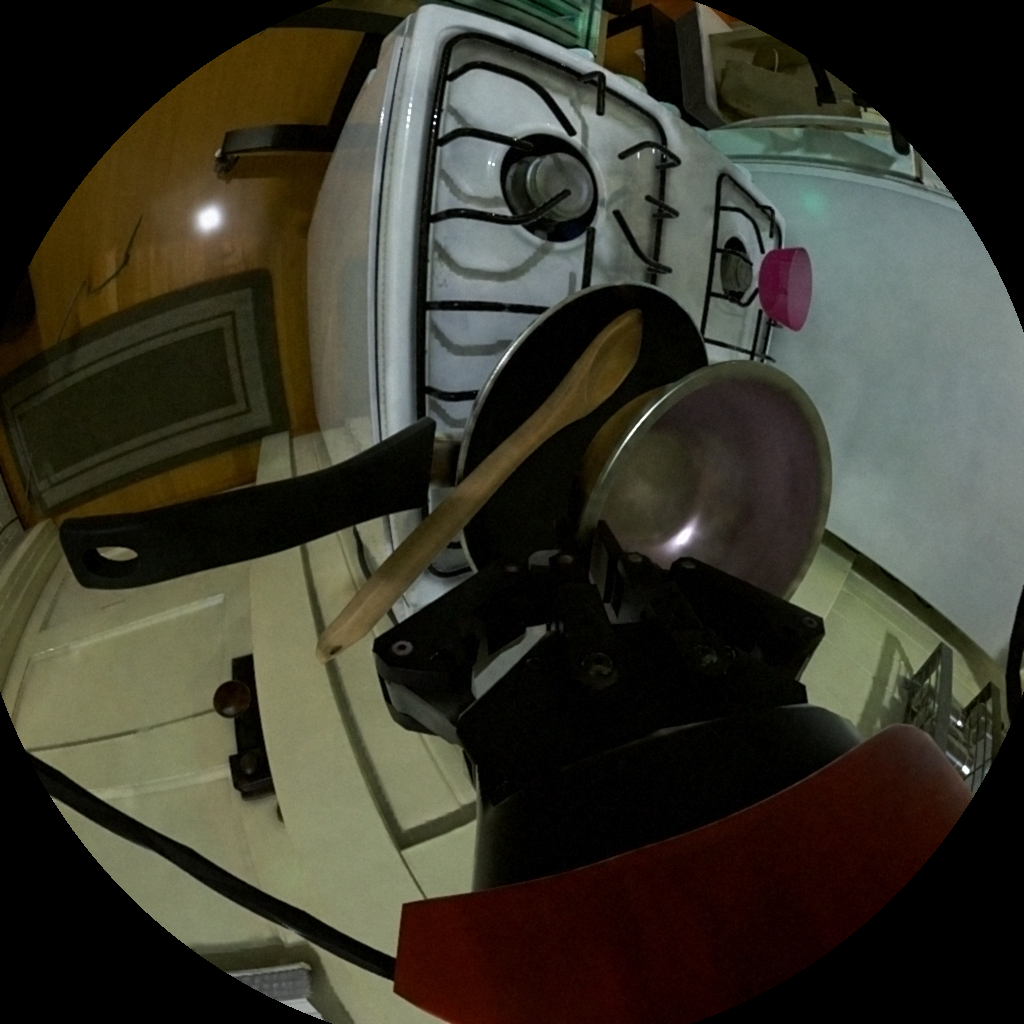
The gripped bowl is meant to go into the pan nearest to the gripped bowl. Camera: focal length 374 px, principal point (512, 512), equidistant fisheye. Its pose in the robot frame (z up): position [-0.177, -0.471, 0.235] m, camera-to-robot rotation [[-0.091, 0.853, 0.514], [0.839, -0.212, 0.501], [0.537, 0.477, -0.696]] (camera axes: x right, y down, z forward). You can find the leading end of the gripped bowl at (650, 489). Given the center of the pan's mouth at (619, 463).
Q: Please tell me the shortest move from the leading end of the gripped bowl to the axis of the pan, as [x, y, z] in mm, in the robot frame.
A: [-4.1, 2.4, 0.0]
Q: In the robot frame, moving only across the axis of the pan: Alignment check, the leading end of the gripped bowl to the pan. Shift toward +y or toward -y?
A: +y
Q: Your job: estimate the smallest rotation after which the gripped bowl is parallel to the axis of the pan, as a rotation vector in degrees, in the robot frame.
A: [-23, 11, 0]
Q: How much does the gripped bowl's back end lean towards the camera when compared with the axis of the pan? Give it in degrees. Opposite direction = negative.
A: 25
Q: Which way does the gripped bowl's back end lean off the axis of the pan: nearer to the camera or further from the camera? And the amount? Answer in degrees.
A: nearer, 25°
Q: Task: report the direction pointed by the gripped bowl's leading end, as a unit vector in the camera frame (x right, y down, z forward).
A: [-0.18, -0.35, 0.92]
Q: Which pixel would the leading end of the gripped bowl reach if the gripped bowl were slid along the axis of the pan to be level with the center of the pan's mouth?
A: (615, 468)
